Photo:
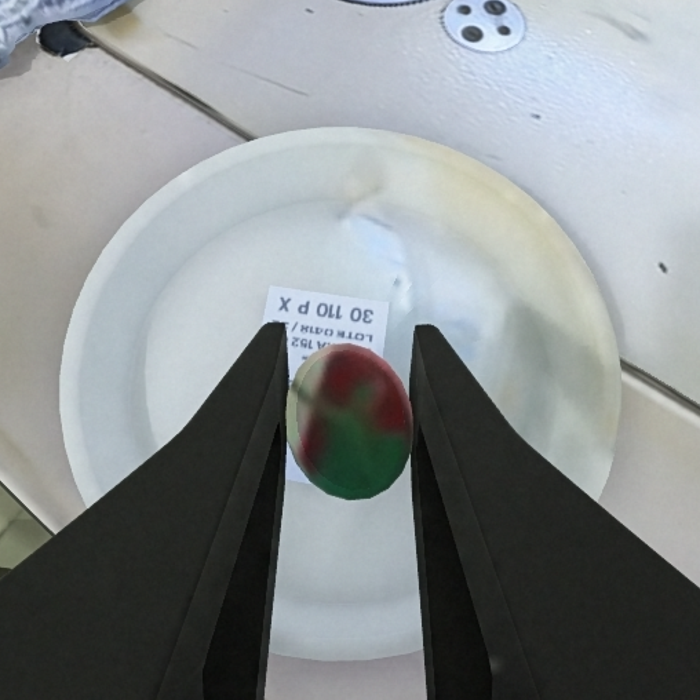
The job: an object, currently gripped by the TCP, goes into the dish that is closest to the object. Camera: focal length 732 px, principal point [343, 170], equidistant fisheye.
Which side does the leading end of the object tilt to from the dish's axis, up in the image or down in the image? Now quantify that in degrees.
7° up
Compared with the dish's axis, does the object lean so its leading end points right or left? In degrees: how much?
1° right
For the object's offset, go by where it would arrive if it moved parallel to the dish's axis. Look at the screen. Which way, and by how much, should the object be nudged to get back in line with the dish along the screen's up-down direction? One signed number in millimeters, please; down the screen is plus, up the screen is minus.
-16.3 mm
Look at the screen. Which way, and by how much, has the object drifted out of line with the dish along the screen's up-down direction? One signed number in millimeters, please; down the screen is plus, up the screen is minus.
+16.3 mm
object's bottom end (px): [348, 424]
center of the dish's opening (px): [340, 363]
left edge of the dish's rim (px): [78, 355]
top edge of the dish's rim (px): [341, 138]
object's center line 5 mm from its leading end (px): [347, 421]
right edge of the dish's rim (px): [603, 356]
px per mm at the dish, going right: 5.3
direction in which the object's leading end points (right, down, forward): [0.01, 0.43, 0.90]
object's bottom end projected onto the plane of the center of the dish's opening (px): [346, 448]
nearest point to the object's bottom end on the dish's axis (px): [340, 327]
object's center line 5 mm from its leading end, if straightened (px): [348, 417]
